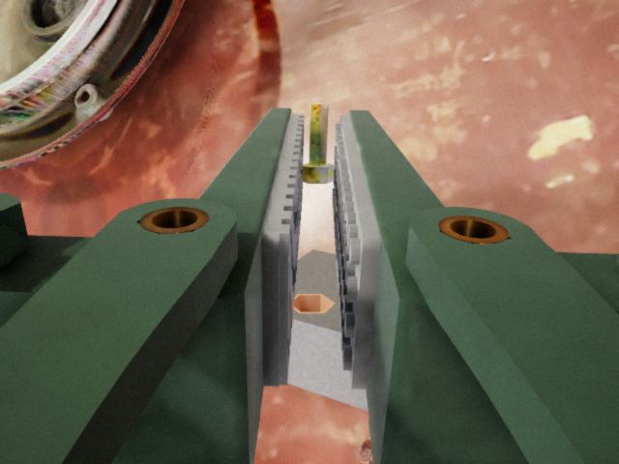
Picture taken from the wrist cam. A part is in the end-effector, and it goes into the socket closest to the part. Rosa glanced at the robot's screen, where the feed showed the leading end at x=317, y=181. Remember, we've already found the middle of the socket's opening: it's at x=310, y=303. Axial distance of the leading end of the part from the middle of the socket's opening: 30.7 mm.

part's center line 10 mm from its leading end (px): x=316, y=138
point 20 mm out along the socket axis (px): x=309, y=228
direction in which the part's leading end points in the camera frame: [0.02, 0.96, 0.27]
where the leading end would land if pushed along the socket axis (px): x=318, y=297
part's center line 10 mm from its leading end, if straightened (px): x=316, y=138

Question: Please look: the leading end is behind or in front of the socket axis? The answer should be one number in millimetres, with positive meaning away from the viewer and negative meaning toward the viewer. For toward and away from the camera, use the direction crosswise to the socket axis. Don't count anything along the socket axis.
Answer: 3.1

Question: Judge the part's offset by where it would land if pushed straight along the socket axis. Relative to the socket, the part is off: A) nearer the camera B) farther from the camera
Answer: B

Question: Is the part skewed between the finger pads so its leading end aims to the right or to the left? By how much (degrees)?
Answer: 2.6 degrees right

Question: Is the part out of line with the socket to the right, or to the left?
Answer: right

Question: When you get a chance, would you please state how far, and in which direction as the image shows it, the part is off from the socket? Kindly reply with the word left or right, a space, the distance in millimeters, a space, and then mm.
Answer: right 1.9 mm

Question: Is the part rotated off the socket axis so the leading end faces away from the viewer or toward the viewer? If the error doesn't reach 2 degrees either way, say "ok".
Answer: toward

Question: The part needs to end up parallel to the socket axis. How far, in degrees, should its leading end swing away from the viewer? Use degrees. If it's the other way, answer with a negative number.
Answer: 5.1
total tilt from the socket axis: 5.1 degrees
